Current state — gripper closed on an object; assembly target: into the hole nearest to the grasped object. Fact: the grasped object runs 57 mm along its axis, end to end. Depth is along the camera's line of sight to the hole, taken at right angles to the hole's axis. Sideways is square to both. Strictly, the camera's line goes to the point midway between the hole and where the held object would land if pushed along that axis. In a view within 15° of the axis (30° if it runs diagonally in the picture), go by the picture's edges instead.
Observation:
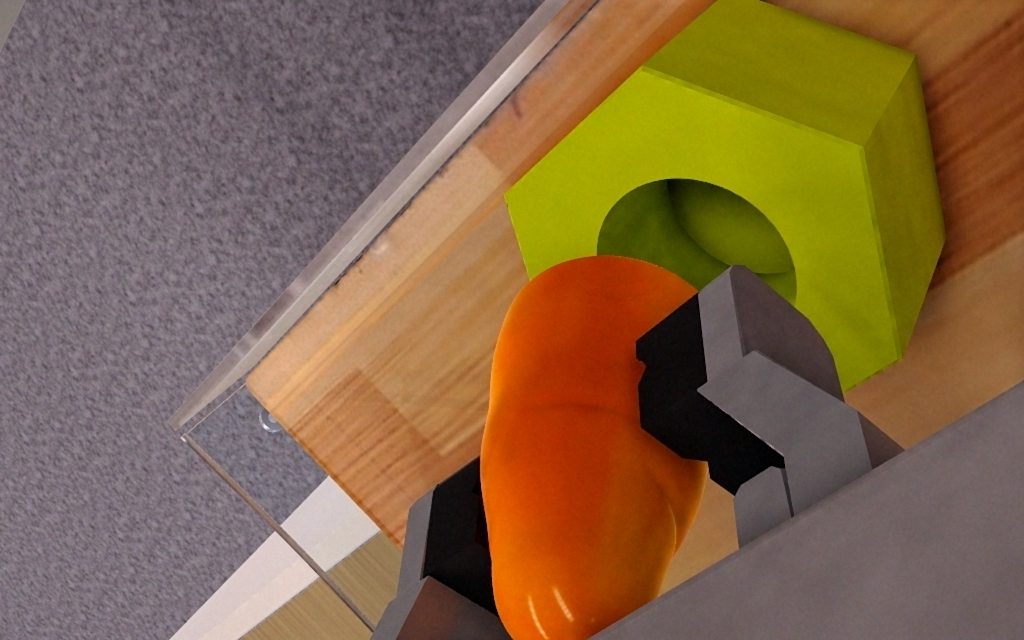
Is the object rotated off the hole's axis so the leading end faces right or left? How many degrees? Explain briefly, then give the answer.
Leading end at (616, 356)
50 mm back along its center line: (545, 612)
If it were straight, that would be at (441, 592)
The difference has a component of 95.0 px right
At about 9.97 px/mm, that's 95.0 / 9.97 = 9.5 mm
Its tail end leans asin(9.5 / 50) = 11° that way, so its leading end points left
So: Left, 11°

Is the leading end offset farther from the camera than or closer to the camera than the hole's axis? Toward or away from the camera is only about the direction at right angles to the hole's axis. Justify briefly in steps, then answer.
Leading end at (616, 356), hole at (692, 274)
Gap along the axis ≈ 29.8 mm
Pushed straight in, it lands at (686, 263)
Its miss has a component of 5.6 px closer to the camera
Scale that way ≈ 5.56 px/mm
Offset = 5.6 / 5.56 = 1.0 mm
So: Closer

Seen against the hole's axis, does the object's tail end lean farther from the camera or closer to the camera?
Closer
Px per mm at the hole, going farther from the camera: 5.5
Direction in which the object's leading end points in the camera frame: [0.21, -0.48, 0.85]
